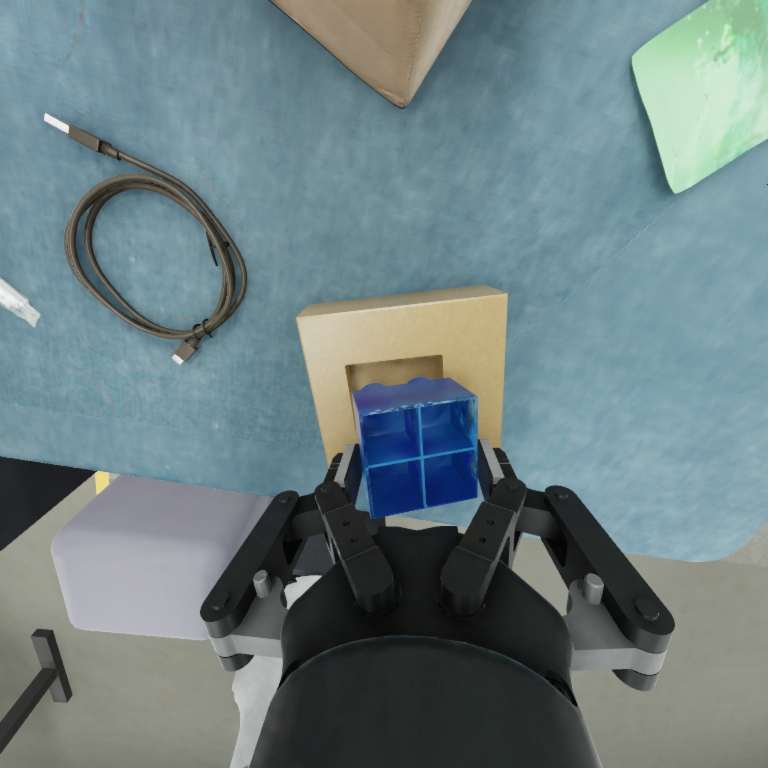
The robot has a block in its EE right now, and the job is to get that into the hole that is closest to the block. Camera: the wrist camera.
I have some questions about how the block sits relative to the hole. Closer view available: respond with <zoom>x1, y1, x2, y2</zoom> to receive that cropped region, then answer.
<zoom>280, 280, 490, 490</zoom>
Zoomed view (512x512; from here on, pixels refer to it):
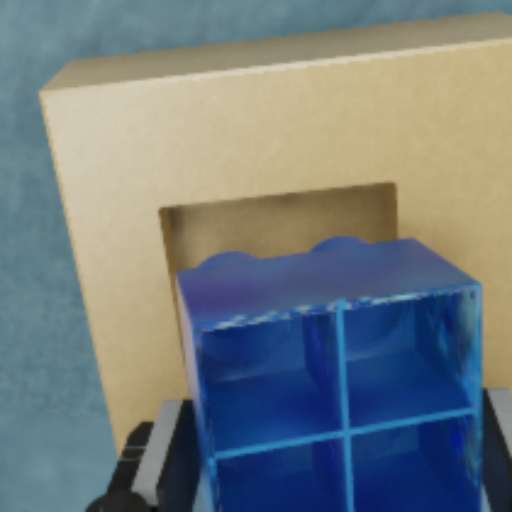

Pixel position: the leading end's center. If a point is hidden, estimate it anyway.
(288, 336)

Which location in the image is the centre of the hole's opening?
(287, 301)

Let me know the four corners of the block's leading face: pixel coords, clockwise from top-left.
(179, 256), (378, 229), (385, 408), (201, 440)

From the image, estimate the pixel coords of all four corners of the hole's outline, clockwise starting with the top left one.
(157, 207), (396, 180), (403, 385), (191, 407)

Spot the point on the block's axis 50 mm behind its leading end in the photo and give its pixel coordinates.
(337, 418)

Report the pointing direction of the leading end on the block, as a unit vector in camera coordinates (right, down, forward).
[-0.18, -0.28, 0.94]

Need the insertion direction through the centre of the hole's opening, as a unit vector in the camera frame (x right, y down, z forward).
[-0.03, -0.40, 0.92]

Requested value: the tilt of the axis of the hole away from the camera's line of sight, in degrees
27°

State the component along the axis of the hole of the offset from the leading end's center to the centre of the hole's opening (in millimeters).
6.7 mm

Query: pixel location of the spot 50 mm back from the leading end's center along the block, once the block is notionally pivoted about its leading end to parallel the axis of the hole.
(303, 443)

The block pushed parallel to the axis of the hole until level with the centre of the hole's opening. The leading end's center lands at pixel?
(287, 325)

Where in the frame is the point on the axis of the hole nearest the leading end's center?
(289, 311)

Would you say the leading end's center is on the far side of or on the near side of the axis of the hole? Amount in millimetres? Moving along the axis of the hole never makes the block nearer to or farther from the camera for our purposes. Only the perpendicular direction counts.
far side, 8.1 mm

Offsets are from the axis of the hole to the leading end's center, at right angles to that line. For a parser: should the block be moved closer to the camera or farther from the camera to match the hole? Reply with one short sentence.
It should be moved closer to the camera.

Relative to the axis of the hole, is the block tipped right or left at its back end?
right

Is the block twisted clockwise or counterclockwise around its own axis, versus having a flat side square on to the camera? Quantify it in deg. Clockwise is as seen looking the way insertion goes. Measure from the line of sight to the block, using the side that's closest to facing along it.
clockwise, 24°

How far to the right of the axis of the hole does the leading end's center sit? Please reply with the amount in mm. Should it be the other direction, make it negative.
-1.1

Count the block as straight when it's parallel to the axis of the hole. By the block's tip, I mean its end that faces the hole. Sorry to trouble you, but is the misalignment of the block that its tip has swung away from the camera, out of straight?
Yes

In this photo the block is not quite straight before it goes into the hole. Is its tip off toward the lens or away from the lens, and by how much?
Away from the lens, 6°
